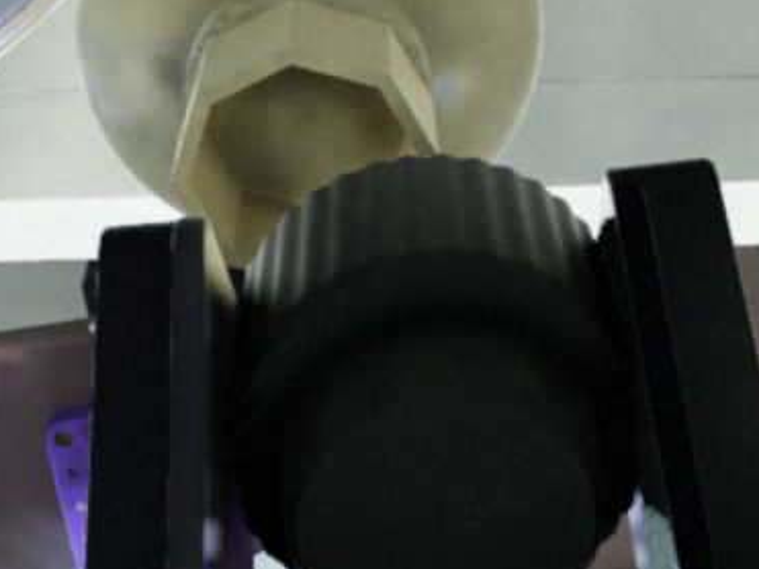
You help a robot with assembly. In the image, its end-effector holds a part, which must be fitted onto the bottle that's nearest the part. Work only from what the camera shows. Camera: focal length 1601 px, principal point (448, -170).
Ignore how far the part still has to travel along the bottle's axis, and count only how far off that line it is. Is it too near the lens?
No
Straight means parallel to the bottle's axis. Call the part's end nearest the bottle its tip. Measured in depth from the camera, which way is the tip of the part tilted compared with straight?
Away from the camera
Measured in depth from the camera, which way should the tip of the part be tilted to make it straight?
Toward the camera
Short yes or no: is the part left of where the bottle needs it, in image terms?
No
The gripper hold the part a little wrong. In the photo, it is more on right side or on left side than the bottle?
Right side
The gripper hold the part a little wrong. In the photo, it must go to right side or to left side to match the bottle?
Left side
